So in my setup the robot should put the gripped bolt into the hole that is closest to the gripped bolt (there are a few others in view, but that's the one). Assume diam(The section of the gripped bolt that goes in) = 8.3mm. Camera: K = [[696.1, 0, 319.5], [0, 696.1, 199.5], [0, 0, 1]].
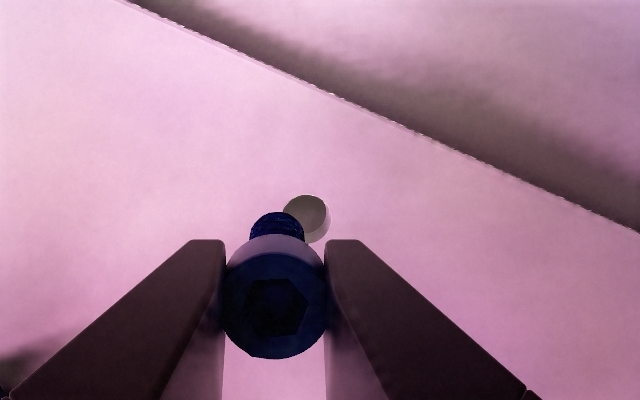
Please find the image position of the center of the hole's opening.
(306, 219)

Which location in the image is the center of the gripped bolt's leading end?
(277, 237)

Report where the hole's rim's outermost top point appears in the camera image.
(306, 194)

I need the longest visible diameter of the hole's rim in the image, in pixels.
49 px

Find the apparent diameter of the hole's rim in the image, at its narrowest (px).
48 px

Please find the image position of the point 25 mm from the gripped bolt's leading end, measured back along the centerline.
(273, 295)

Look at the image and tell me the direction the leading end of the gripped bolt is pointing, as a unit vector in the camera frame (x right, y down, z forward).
[-0.04, -0.22, 0.97]

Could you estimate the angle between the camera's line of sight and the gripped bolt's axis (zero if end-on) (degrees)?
16°

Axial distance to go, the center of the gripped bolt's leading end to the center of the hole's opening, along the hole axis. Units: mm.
Can't tell exactly from nearly end-on: probably 19 to 33 mm. A look from the side would settle it.

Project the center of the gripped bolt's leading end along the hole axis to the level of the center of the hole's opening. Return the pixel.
(279, 220)

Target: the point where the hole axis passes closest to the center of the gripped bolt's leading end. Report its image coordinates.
(310, 235)

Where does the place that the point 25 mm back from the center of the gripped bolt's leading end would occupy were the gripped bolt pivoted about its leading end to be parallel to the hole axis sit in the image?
(274, 265)

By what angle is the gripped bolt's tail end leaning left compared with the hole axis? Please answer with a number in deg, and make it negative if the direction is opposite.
0

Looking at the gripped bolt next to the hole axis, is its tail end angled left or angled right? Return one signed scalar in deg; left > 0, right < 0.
0

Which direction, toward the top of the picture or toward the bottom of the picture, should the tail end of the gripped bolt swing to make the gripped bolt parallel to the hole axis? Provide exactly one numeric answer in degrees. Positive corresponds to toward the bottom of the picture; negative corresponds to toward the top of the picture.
-8

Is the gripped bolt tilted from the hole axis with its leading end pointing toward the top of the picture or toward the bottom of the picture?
Up
